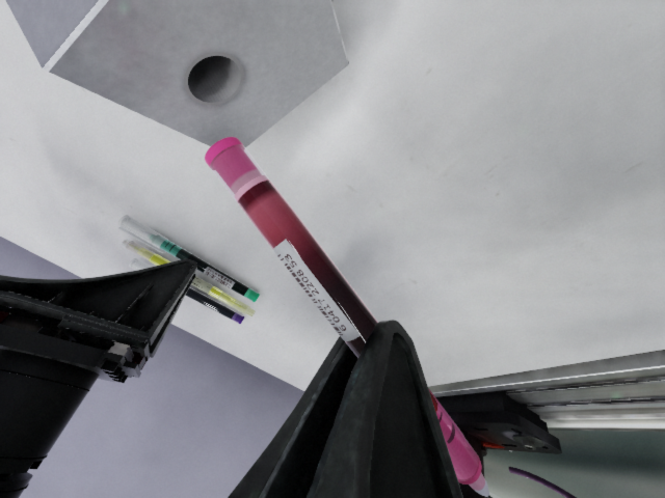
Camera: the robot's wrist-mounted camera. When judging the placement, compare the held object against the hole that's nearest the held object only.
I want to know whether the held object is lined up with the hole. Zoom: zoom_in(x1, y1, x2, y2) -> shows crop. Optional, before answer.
zoom_in(60, 0, 370, 310)
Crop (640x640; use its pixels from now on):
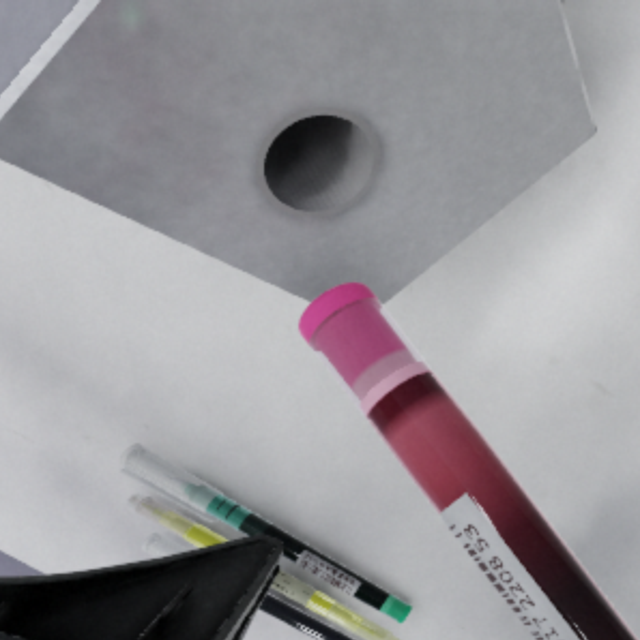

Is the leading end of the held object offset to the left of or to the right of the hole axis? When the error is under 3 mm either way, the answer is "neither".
Left

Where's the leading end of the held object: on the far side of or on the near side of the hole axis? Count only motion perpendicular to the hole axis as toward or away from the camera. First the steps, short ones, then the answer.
Leading end at (332,307), hole at (321,167)
Gap along the axis ≈ 11.1 mm
Pushed straight in, it lands at (287,230)
Its miss has a component of 42.8 px to the far side
Scale that way ≈ 7.09 px/mm
Offset = 42.8 / 7.09 = 6.0 mm
So: Far side

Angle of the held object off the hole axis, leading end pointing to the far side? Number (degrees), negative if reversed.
-9

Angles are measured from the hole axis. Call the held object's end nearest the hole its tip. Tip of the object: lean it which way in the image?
Right

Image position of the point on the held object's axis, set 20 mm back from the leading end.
(437,443)

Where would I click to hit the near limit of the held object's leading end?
(320,290)

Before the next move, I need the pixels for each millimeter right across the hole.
9.1

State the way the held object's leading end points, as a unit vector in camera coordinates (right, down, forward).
[-0.60, -0.79, -0.11]

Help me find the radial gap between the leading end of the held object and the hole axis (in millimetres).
9.2
